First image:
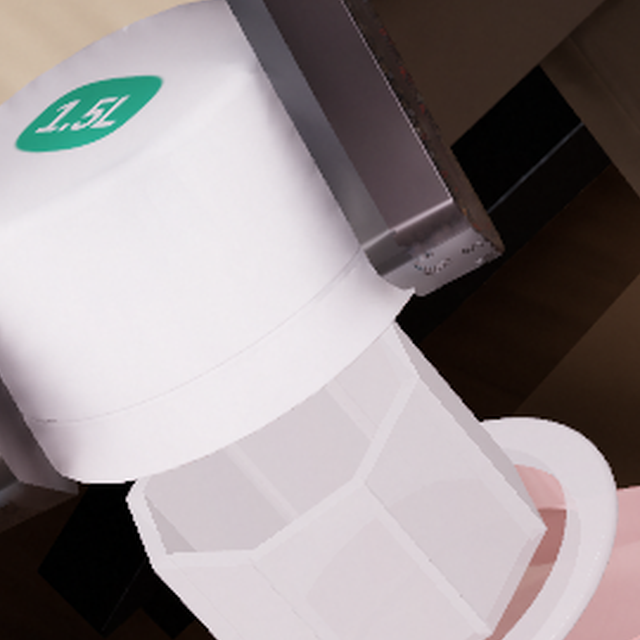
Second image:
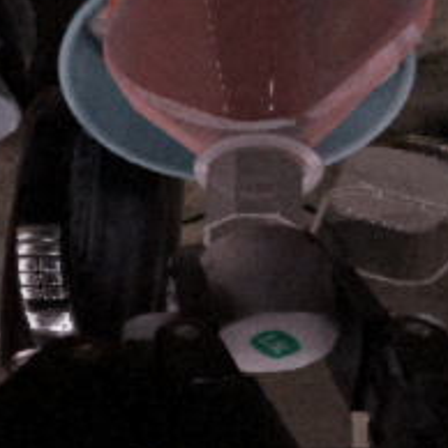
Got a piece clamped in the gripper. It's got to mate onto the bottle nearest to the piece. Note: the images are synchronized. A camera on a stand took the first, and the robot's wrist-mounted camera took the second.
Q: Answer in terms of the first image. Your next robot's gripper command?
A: Tilt the piece's back end 8.1 degrees to the left and 9.0 degrees nearer to the camera, pivoting on its leading end. Shift the piece 2.4 mm to the left. Then guide it straight on.
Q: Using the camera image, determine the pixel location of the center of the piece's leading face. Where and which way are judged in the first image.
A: (236, 352)
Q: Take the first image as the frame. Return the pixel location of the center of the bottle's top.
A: (269, 439)
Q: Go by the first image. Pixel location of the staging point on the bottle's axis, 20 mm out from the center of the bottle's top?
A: (114, 263)
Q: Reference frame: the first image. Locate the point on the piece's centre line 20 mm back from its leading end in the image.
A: (98, 132)
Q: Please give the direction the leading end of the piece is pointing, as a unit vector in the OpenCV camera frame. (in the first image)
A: [0.54, 0.74, 0.39]
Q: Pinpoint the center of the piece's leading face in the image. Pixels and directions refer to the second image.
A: (262, 263)
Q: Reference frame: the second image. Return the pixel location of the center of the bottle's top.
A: (252, 237)
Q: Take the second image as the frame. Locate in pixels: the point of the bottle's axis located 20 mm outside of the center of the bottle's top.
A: (252, 313)
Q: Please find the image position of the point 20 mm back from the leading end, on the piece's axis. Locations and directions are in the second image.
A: (274, 336)
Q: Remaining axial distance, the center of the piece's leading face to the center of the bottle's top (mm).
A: 7.4 mm
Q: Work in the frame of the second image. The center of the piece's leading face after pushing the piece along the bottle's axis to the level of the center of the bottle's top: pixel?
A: (262, 236)
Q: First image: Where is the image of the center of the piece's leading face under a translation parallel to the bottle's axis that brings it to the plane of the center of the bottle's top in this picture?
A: (292, 416)
